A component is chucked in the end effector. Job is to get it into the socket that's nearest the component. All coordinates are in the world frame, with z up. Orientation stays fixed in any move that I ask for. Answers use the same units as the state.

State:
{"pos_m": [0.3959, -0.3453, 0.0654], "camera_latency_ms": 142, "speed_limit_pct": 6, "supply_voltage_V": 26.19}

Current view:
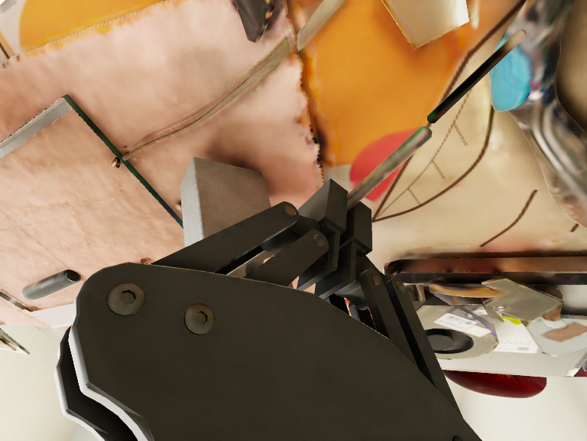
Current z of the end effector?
0.0654 m
